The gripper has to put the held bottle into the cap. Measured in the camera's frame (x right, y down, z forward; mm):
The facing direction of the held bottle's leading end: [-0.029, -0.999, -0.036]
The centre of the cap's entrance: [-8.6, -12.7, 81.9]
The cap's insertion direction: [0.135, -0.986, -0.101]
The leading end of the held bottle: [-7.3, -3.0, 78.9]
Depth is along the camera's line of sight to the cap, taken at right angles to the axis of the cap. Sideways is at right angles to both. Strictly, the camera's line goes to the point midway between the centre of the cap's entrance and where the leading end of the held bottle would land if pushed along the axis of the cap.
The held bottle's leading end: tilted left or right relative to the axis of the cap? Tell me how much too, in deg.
left, 9.0 degrees
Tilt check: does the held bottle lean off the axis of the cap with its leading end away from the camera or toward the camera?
away
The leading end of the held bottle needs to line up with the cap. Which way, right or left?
left
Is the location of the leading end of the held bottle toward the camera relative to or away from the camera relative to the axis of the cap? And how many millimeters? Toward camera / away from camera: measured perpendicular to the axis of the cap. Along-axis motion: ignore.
toward, 4.1 mm
